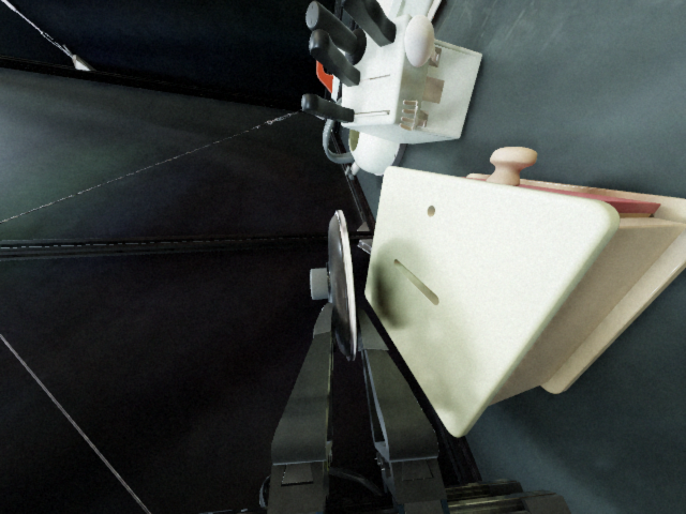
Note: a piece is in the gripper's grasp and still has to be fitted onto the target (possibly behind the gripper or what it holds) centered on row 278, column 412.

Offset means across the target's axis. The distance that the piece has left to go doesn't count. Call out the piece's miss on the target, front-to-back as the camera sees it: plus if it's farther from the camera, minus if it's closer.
+32 mm

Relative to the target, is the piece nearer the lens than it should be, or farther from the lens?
Farther

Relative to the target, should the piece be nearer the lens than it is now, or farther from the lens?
Nearer

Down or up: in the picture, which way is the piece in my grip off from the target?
up

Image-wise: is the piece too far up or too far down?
Too far up

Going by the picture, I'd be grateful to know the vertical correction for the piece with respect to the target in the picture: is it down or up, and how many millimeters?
Down, 3 mm

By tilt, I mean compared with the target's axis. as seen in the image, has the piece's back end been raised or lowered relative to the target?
it's been raised.

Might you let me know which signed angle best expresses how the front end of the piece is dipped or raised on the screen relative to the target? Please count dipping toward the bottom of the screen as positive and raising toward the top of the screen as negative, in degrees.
+2°

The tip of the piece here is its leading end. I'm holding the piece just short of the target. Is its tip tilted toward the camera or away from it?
Toward the camera.

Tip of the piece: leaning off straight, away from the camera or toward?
Toward
